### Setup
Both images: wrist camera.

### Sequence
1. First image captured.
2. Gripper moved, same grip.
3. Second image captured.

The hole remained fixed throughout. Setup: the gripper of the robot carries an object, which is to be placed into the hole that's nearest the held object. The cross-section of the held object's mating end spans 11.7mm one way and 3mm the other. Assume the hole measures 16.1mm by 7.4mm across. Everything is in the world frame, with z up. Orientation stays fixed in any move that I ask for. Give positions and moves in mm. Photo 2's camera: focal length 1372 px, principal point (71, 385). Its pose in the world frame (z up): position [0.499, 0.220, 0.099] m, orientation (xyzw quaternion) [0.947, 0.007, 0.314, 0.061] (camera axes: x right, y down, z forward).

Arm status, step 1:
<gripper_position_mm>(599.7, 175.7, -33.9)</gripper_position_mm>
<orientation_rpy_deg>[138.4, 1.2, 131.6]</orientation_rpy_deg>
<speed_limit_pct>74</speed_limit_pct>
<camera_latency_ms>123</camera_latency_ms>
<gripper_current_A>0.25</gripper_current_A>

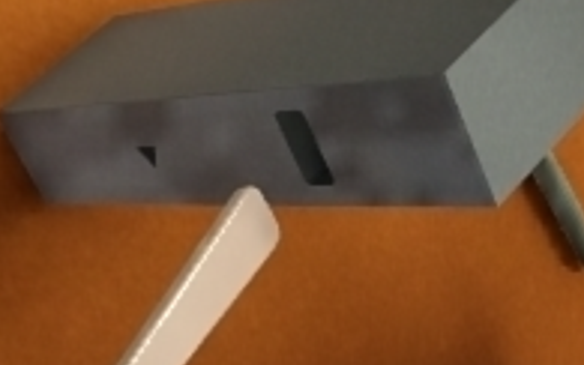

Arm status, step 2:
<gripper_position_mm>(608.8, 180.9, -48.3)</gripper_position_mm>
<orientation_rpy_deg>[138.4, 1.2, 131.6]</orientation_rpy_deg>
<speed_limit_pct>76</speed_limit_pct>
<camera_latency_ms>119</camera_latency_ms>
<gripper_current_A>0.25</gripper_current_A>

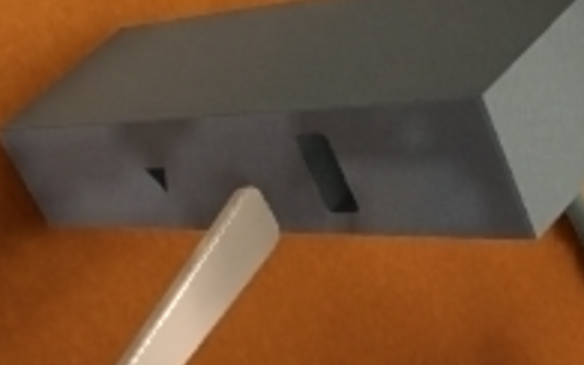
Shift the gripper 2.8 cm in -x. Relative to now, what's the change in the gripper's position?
(-28.0, 0.0, 0.0)
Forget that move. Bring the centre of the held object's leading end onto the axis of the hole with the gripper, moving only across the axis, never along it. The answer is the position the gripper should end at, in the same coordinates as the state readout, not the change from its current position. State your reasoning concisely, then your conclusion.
Now at (608.8, 180.9, -48.3)
Move by (0.8, -1.0, 4.3)
x: 608.8 + 0.8 = 609.6
y: 180.9 - 1.0 = 179.9
z: -48.3 + 4.3 = -44.0
Answer: (609.6, 179.9, -44.0)
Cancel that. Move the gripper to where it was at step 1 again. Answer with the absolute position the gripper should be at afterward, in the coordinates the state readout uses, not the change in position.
(599.7, 175.7, -33.9)
